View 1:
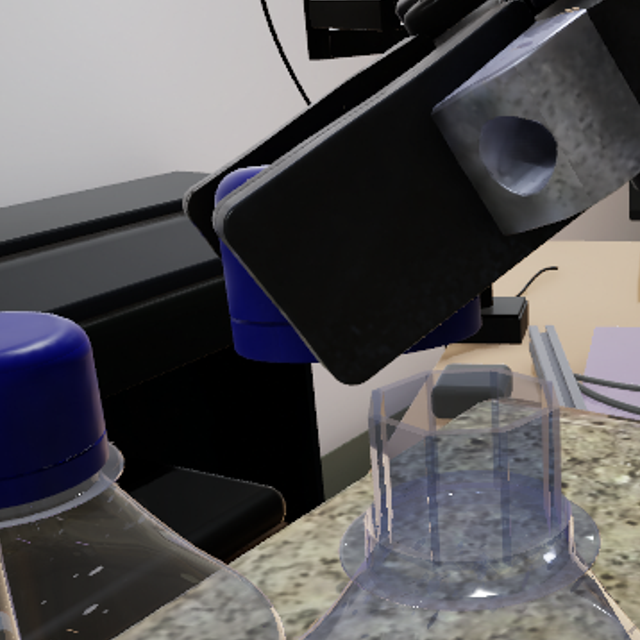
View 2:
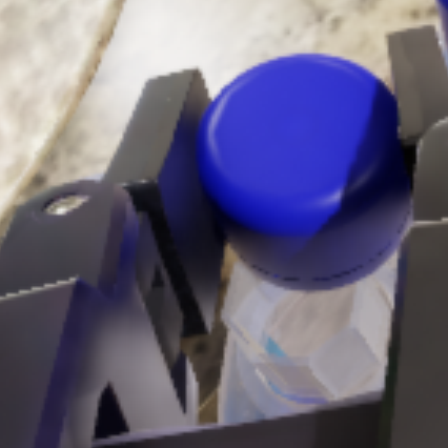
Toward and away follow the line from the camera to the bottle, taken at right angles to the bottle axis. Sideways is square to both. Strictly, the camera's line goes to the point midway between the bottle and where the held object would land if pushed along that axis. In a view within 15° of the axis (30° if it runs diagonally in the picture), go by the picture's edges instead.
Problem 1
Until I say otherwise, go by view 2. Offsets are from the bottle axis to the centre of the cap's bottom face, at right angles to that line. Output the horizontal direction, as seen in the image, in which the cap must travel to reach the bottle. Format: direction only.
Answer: left
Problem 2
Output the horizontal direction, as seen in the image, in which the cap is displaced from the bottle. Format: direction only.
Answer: right
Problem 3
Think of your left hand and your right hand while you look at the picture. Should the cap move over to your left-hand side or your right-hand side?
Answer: It should move over to the left-hand side.
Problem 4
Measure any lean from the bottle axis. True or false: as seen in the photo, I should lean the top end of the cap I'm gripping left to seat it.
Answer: True
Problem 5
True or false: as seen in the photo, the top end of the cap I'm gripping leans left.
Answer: False
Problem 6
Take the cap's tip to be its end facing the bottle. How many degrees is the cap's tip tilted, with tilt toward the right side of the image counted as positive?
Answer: -7°
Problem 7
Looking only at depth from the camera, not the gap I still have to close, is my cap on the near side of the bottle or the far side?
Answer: It's on the far side.
